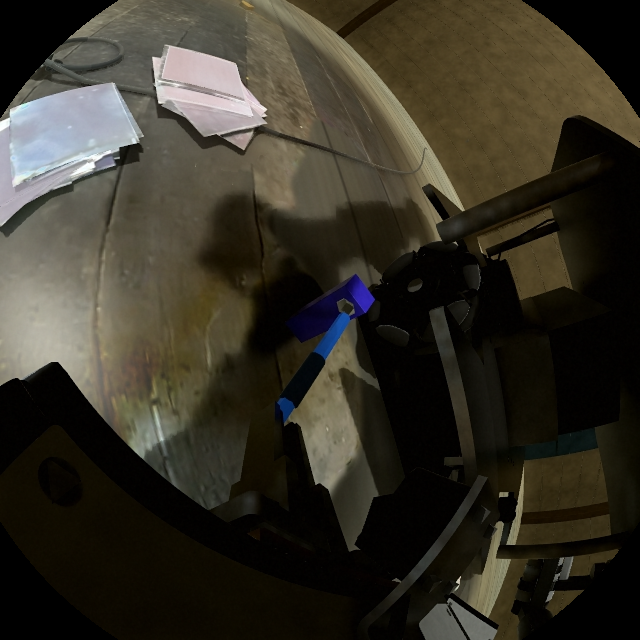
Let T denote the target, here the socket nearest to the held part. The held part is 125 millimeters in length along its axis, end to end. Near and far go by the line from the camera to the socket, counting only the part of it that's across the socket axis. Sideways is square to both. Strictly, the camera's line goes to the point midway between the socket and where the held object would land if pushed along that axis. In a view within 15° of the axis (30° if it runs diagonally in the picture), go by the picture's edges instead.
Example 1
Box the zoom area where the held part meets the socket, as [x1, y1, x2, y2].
[300, 260, 400, 360]
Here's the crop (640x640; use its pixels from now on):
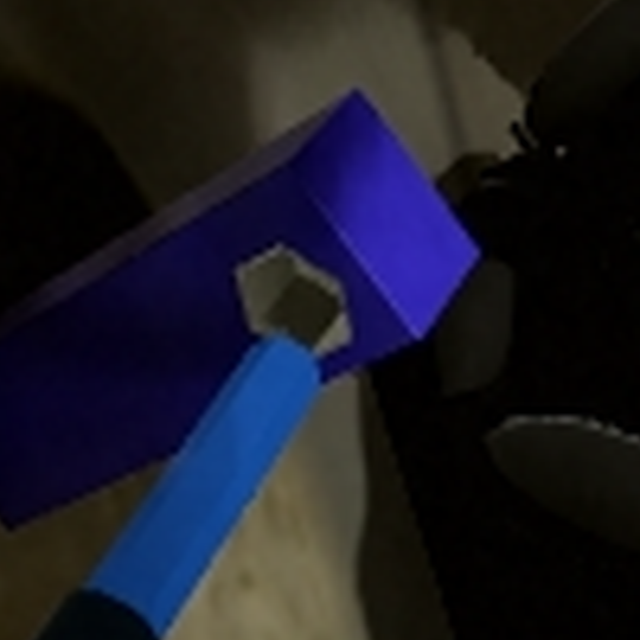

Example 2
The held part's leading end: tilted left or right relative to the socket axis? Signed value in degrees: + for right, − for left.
-4

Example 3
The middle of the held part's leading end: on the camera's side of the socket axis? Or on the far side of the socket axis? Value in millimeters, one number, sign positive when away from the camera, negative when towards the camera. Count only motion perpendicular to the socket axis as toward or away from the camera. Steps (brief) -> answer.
Leading end at (286, 366), socket at (294, 305)
Gap along the axis ≈ 5.6 mm
Pushed straight in, it lands at (306, 341)
Its miss has a component of 20.1 px away from the camera
Scale that way ≈ 6.31 px/mm
Offset = 20.1 / 6.31 = 3.2 mm
Answer: 3.2

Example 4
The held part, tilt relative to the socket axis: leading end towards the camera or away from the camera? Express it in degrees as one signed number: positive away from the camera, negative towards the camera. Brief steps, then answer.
If it were straight, the held part would be seen about 44° from end-on
It's seen about 44° from end-on
Its rear end leans 44 - 44 = 0°
Answer: 0
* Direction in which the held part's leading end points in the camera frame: [0.45, -0.59, 0.67]
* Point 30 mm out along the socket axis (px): (171, 453)
